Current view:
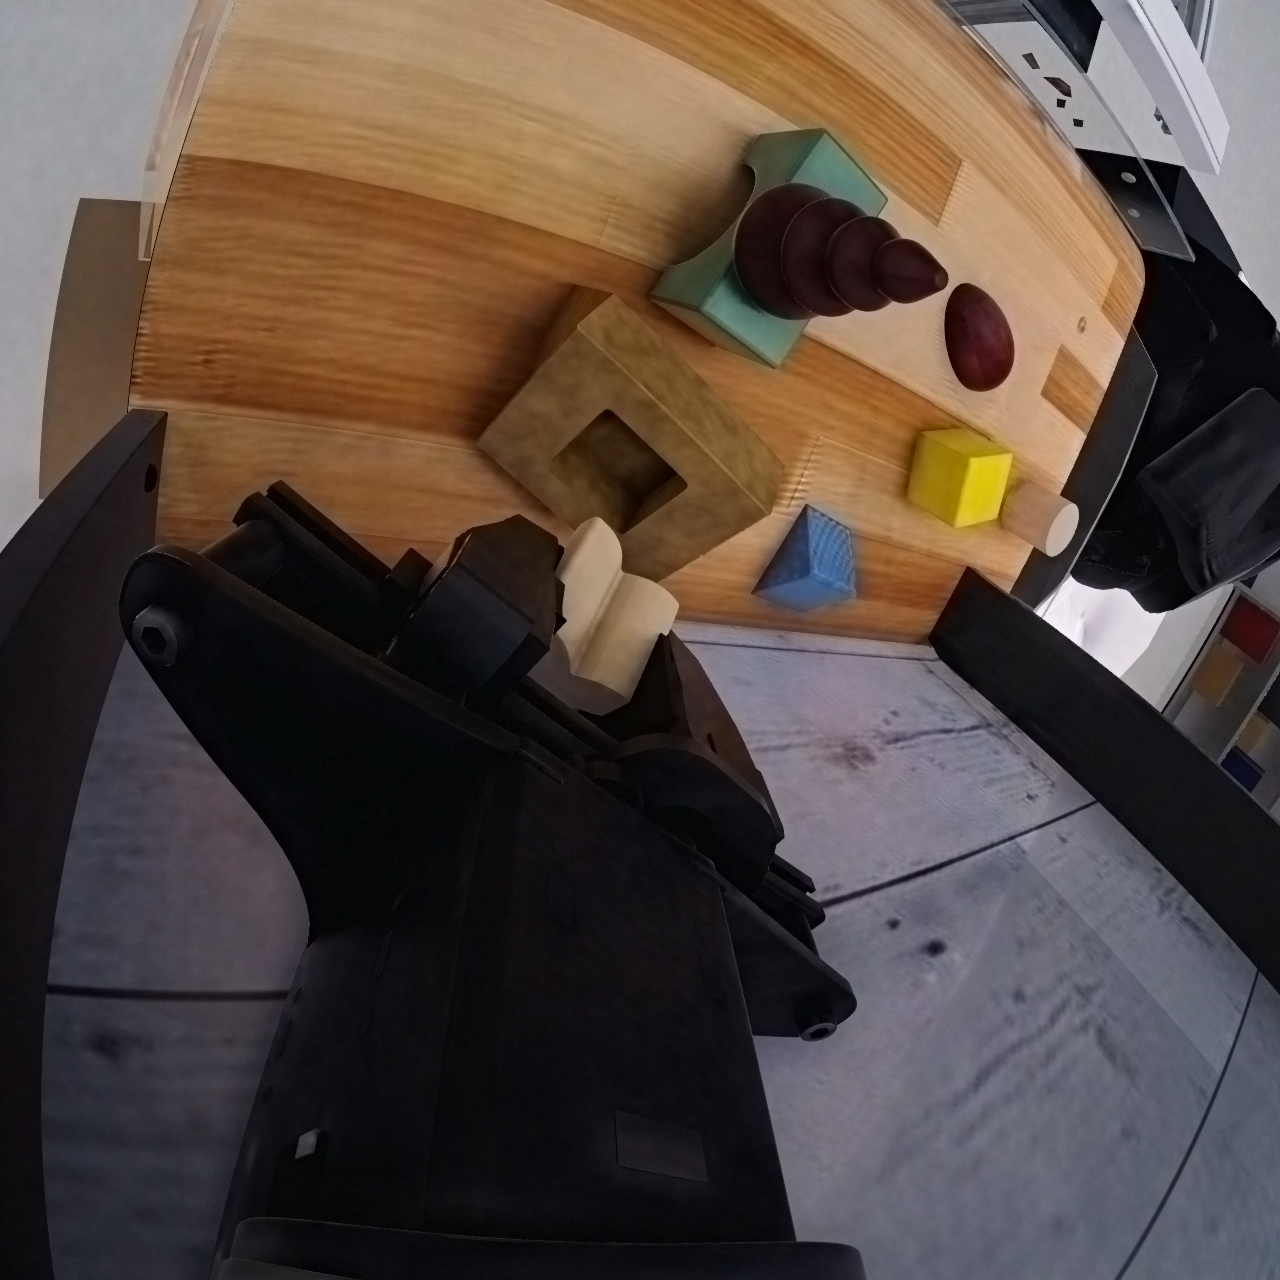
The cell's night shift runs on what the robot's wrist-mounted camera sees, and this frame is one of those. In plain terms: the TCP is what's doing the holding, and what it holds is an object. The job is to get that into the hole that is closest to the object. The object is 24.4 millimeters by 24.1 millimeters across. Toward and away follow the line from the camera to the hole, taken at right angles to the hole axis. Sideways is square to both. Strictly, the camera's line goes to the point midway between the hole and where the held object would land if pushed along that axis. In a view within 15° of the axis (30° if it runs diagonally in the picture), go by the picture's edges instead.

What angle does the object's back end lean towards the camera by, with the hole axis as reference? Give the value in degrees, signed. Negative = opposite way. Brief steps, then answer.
If it were straight, the object would be seen about 48° from end-on
It's seen about 49° from end-on
Its back end leans 49 - 48 = 1° away from the camera, so its leading end points towards the camera
Answer: -1
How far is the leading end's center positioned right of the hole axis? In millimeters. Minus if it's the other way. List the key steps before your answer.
Leading end at (597, 581), hole at (614, 475)
Gap along the axis ≈ 31.2 mm
Pushed straight in, it lands at (647, 491)
Its miss has a component of 36.3 px right
Scale that way ≈ 4.44 px/mm
Offset = 36.3 / 4.44 = 8.2 mm
Answer: 8.2
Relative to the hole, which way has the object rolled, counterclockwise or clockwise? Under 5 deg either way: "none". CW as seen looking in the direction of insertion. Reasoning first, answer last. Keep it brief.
Across its leading end, its midline runs from (554, 537) to (637, 623)
Matched to the hole, that would run from (549, 541) to (642, 621)
So it's rolled about 7° clockwise
Answer: Clockwise
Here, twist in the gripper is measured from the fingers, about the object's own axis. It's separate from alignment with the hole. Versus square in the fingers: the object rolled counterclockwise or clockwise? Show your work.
Across its leading end, its midline runs from (554, 537) to (637, 623)
Square in the fingers, that would run from (549, 541) to (643, 620)
So it's rolled about 8° clockwise
Answer: Clockwise
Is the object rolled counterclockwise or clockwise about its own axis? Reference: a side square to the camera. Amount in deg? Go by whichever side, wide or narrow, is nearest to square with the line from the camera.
Clockwise, 26 deg
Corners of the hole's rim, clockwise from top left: (544, 466), (607, 406), (690, 486), (621, 536)
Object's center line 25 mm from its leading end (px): (545, 680)
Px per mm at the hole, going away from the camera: 3.4
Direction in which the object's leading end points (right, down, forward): [0.31, -0.72, 0.62]
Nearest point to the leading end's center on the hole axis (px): (559, 562)
